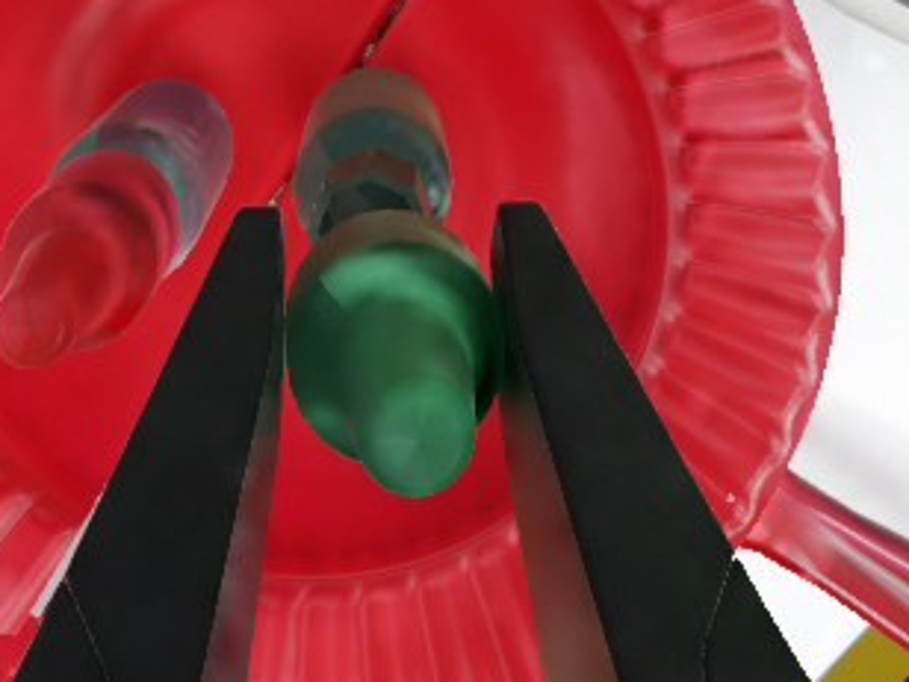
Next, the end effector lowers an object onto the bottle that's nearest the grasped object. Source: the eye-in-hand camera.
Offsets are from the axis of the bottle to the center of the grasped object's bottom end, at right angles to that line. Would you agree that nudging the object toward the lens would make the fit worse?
Yes

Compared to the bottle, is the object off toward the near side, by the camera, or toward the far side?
Toward the near side, 3 mm.

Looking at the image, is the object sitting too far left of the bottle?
No

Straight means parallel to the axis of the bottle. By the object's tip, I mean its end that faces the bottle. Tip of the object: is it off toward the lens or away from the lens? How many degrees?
Away from the lens, 5°

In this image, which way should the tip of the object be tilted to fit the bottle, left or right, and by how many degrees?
Right, 3 degrees

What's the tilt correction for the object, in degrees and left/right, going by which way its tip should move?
3° right
